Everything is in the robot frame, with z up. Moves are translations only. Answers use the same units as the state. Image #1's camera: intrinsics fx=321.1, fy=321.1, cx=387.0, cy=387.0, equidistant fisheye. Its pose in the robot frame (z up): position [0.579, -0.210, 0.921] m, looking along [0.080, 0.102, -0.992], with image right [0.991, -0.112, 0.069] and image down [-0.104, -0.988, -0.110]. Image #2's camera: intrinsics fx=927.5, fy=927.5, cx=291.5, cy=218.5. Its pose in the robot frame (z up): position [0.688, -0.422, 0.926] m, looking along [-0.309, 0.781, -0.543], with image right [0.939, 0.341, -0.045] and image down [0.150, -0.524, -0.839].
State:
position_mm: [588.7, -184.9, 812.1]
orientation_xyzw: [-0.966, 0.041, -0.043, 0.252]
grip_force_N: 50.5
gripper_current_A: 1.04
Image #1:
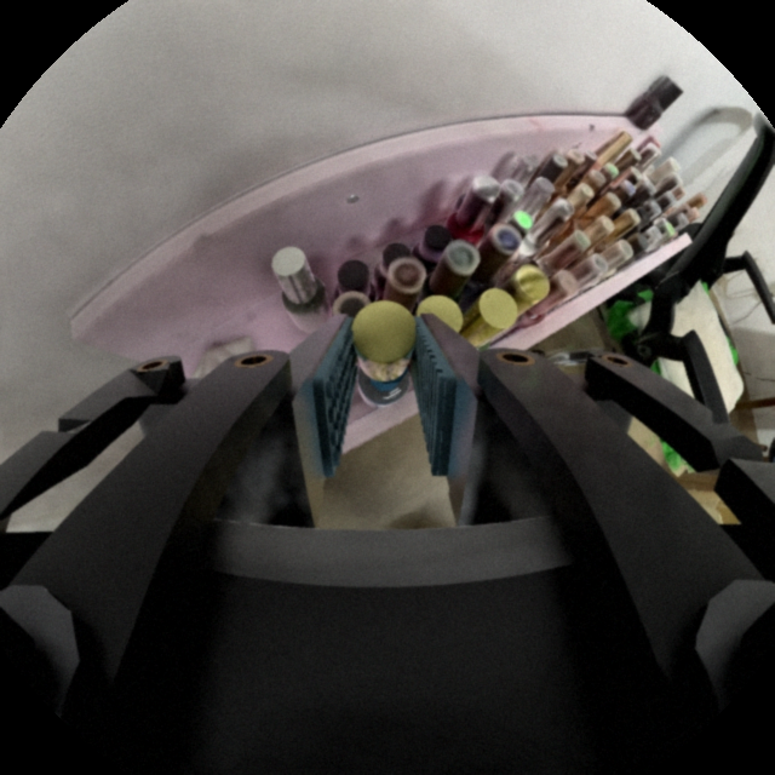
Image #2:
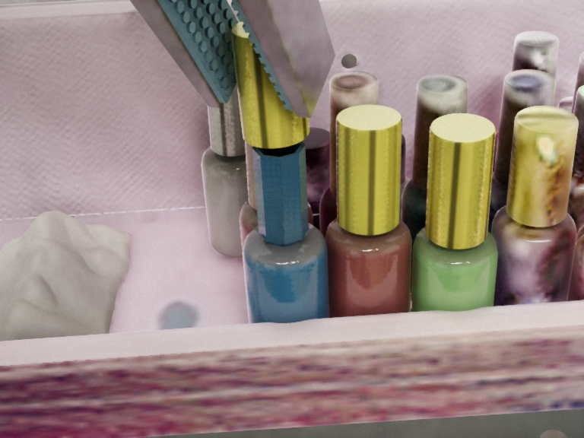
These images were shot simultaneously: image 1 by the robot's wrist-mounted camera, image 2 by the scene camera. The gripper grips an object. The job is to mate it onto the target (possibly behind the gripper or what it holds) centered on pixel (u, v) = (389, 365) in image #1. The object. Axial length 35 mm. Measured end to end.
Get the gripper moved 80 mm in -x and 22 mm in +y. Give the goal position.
[508.7, -162.9, 812.1]
